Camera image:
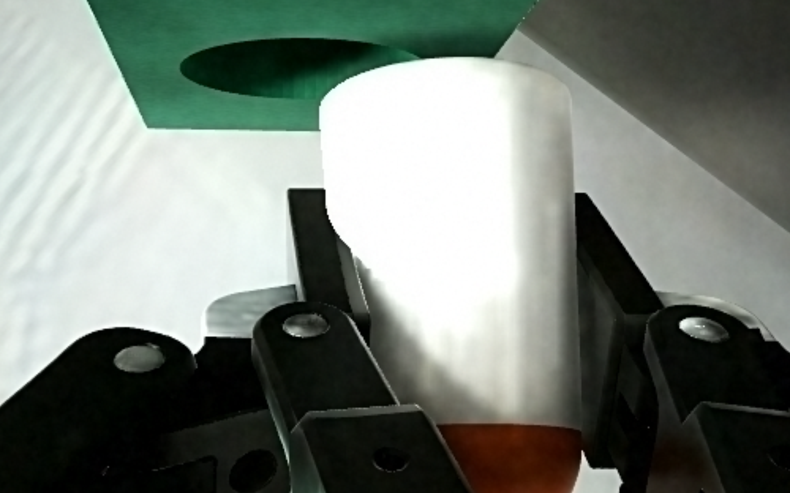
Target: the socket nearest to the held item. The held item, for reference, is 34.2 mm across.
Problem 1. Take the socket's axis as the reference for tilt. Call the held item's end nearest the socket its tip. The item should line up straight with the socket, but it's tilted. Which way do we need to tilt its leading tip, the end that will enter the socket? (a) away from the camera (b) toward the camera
b
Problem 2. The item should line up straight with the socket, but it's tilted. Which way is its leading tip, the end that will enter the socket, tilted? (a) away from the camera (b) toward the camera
a
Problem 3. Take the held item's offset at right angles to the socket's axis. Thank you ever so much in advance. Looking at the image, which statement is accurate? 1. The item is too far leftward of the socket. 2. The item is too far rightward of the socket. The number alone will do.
2
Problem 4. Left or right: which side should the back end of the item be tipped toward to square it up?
Left
